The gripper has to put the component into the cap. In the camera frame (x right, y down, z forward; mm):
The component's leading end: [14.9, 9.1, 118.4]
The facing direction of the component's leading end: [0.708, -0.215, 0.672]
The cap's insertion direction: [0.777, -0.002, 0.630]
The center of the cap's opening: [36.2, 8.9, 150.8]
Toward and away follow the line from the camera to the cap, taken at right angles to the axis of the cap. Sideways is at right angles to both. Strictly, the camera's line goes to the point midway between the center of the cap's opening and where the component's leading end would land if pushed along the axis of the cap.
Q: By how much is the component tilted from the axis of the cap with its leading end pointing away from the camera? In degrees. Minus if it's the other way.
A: 3.2
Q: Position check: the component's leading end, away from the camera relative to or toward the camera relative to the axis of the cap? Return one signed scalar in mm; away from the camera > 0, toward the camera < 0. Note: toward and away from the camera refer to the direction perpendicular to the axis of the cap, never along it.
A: -11.7
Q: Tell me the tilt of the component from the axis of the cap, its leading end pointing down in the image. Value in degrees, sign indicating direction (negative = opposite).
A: -12.7
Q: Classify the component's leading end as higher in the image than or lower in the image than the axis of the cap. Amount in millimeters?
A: 1.4 mm lower
